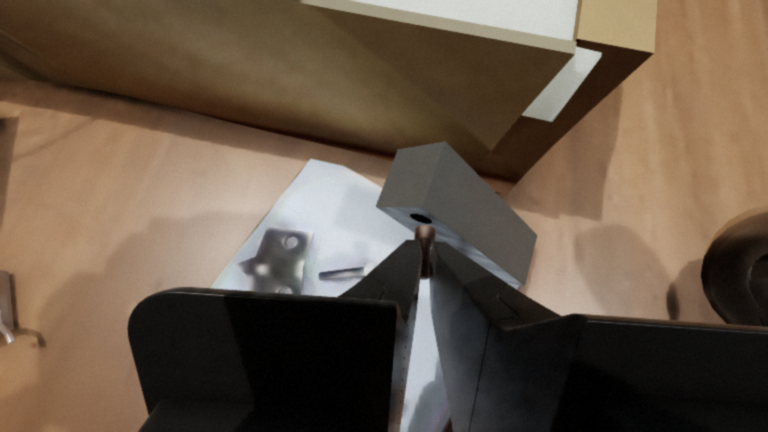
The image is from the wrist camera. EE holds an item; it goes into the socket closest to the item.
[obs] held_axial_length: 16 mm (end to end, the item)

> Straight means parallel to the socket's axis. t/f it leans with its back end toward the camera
true

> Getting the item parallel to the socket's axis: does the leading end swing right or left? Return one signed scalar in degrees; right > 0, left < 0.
14.7

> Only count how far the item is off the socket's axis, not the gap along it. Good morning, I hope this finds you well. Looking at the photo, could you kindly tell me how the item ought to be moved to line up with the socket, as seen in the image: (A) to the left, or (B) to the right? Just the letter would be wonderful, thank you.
A

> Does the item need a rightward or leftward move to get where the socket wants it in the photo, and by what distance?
Leftward, 2.4 mm

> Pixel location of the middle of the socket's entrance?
(420, 218)

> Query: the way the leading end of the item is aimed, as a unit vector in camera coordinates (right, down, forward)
[0.09, -0.91, 0.40]

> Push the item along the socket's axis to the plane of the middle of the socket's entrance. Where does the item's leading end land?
(427, 220)

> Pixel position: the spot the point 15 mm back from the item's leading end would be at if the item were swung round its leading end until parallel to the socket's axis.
(410, 272)

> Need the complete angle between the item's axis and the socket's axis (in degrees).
15.8 degrees
